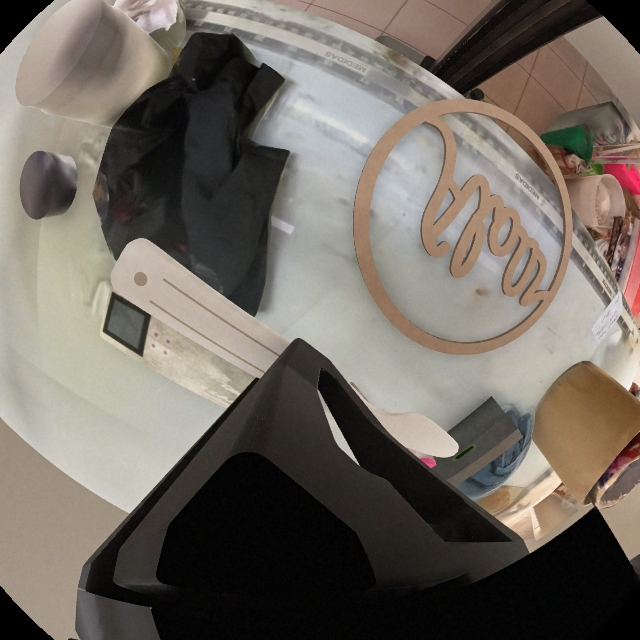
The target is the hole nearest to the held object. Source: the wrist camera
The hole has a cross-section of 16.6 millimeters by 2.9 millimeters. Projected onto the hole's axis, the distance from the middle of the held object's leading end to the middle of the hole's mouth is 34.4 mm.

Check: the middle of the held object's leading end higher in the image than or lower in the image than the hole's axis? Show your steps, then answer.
Leading end at (454, 453), hole at (464, 452)
Gap along the axis ≈ 34.4 mm
Pushed straight in, it lands at (470, 462)
Its miss has a component of 11.3 px toward the bottom of the picture
Scale that way ≈ 1.23 px/mm
Offset = 11.3 / 1.23 = 9.2 mm
=> lower

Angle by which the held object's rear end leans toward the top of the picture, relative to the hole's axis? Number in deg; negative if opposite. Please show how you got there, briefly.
Leading end at (454, 453)
50 mm back along its center line: (420, 435)
If it were straight, that would be at (420, 432)
The difference has a component of 2.3 px toward the bottom of the picture
At about 1.77 px/mm, that's 2.3 / 1.77 = 1.3 mm
Its rear end leans asin(1.3 / 50) = 1° that way, so its leading end points toward the top of the picture
=> -1

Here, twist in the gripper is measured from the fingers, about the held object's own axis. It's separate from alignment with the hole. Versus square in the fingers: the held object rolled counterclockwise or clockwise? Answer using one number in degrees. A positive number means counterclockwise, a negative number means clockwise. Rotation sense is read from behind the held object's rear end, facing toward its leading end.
+6

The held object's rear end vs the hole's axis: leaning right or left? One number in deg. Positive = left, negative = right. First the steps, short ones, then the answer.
Leading end at (454, 453)
50 mm back along its center line: (420, 435)
If it were straight, that would be at (420, 432)
The difference has a component of 0.9 px left
At about 1.88 px/mm, that's 0.9 / 1.88 = 0.5 mm
Its rear end leans asin(0.5 / 50) = 1° that way, so its leading end points right
=> +1

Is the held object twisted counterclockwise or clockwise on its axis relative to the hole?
counterclockwise

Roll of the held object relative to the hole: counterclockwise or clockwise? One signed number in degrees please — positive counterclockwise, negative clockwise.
+6

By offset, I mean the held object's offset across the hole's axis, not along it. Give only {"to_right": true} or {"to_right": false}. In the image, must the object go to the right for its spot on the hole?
{"to_right": false}

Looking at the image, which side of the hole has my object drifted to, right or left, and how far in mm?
Right, 2.8 mm
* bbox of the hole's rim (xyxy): [454, 445, 473, 459]
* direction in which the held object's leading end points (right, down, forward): [0.70, 0.53, 0.49]
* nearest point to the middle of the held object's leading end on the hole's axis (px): (447, 442)
